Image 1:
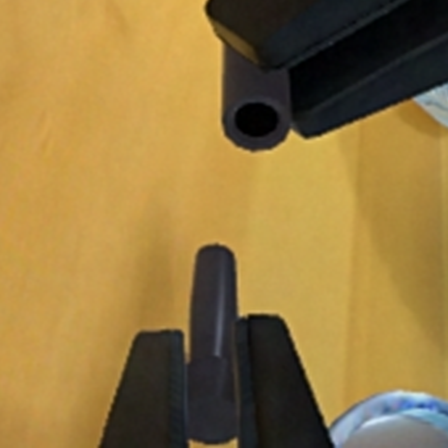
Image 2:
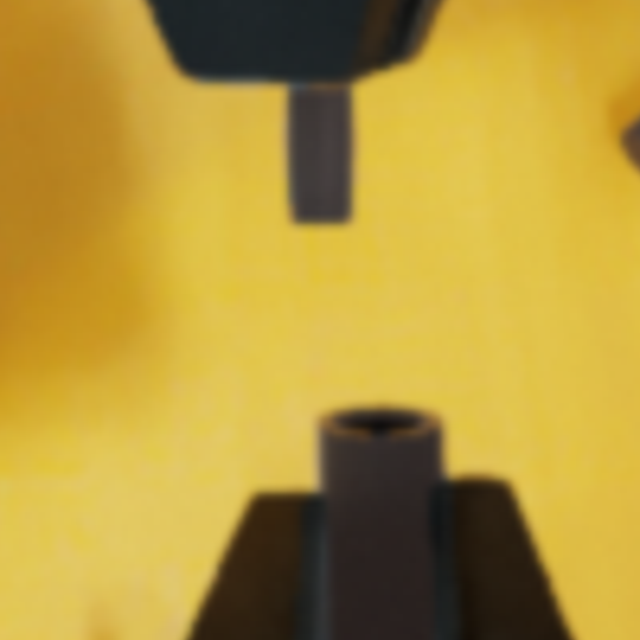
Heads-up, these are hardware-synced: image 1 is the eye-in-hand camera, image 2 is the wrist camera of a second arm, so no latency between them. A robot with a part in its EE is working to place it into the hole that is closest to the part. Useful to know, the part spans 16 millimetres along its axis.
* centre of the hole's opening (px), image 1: (256, 123)
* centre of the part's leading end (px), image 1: (215, 259)
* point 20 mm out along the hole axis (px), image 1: (260, 282)
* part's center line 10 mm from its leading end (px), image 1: (212, 353)
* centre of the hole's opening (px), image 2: (379, 420)
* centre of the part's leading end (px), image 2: (321, 221)
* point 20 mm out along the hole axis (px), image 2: (373, 116)
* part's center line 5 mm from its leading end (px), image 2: (320, 150)
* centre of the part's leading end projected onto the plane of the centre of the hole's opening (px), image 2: (324, 396)
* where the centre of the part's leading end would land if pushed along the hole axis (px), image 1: (217, 166)
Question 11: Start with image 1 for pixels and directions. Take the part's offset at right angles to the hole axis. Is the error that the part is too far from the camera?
Yes
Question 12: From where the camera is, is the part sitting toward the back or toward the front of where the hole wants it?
back
